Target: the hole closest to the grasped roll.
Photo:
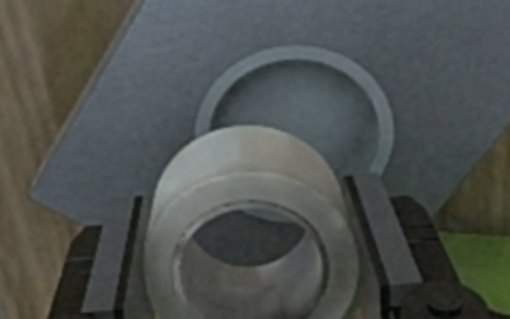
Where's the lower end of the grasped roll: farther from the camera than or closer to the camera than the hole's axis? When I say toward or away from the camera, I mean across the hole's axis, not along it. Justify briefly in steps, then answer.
Leading end at (247, 212), hole at (293, 138)
Gap along the axis ≈ 28.0 mm
Pushed straight in, it lands at (245, 148)
Its miss has a component of 6.3 px farther from the camera
Scale that way ≈ 3.68 px/mm
Offset = 6.3 / 3.68 = 1.7 mm
So: Farther
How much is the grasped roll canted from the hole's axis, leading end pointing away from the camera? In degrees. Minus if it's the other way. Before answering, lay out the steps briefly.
If it were straight, the grasped roll would be seen about 33° from end-on
It's seen about 28° from end-on
Its tail end leans 33 - 28 = 5° closer to the camera, so its leading end points farther from the camera
So: 5
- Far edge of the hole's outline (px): (299, 210)
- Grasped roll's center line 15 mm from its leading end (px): (249, 249)
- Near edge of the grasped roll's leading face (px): (238, 124)
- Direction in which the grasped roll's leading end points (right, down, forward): [0.02, -0.31, 0.95]
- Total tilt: 5°
